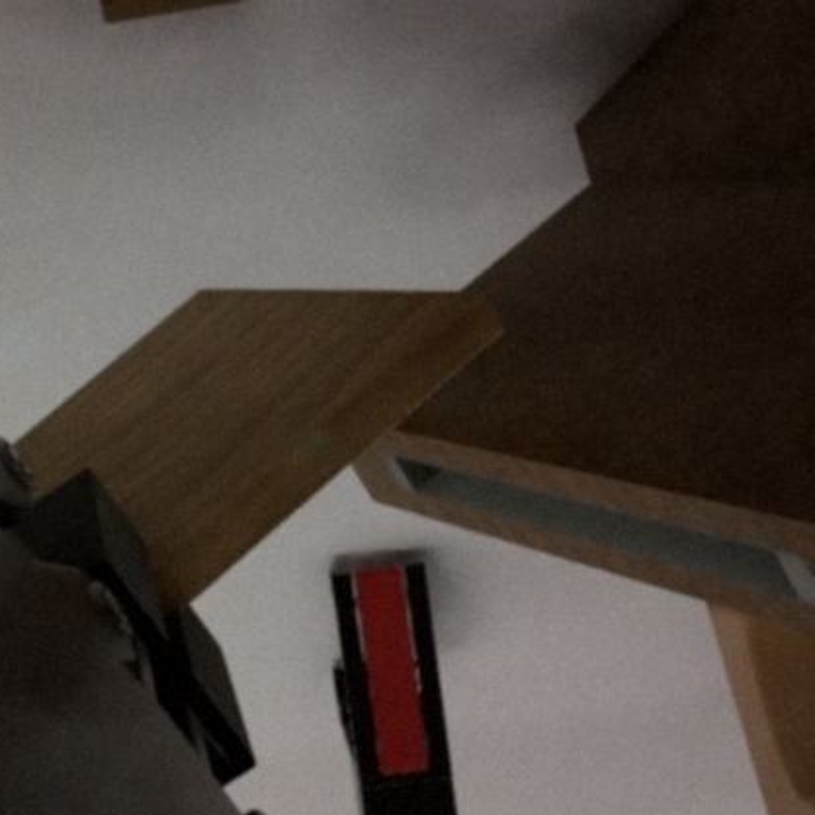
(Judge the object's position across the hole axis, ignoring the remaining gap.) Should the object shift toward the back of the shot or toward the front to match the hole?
Toward the front

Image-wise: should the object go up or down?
Down

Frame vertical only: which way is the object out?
Toward the top

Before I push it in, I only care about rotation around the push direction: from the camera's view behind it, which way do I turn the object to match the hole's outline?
Clockwise
